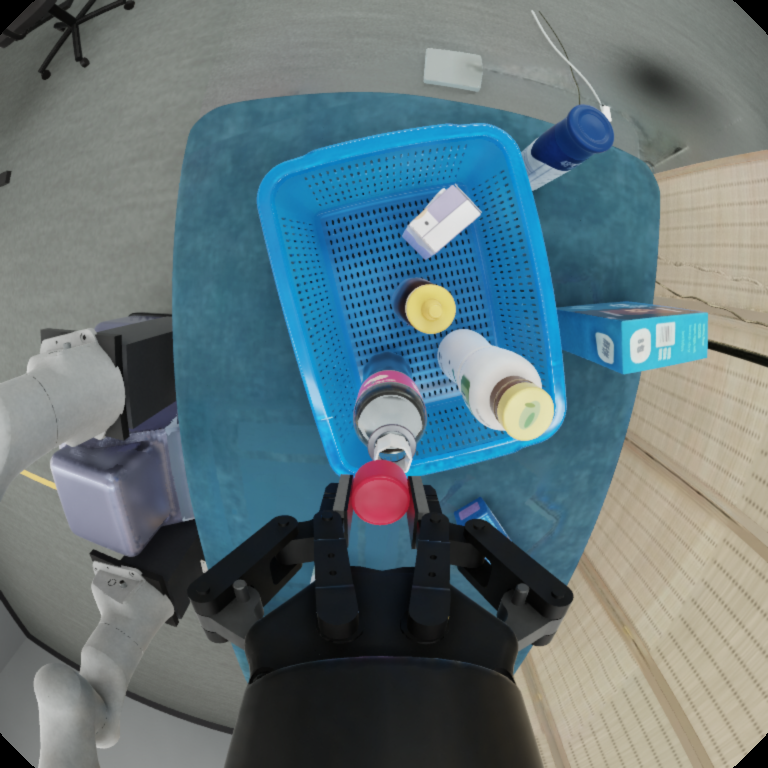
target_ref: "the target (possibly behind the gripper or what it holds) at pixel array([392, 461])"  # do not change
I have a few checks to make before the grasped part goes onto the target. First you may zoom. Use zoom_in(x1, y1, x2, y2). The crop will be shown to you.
zoom_in(330, 390, 450, 510)
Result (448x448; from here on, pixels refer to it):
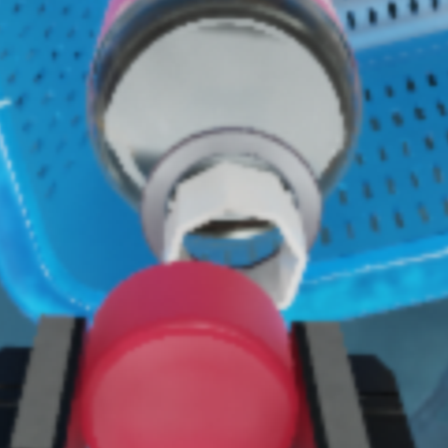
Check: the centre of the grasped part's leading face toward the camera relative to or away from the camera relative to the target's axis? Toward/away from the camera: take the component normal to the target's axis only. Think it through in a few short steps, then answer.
Leading end at (188, 351), target at (234, 267)
Gap along the axis ≈ 32.4 mm
Pushed straight on, it lands at (188, 252)
Its miss has a component of 16.1 px toward the camera
Scale that way ≈ 5.13 px/mm
Offset = 16.1 / 5.13 = 3.1 mm
=> toward
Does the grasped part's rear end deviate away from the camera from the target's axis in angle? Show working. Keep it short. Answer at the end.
Leading end at (188, 351)
20 mm back along its center line: (188, 418)
If it were straight, that would be at (188, 427)
The difference has a component of 8.6 px toward the camera
At about 5.95 px/mm, that's 8.6 / 5.95 = 1.4 mm
Its rear end leans asin(1.4 / 20) = 4° that way, so its leading end points away from the camera
=> no
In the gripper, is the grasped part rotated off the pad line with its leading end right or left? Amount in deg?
0°
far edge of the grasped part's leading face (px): (191, 437)
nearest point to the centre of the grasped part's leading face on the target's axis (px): (241, 367)
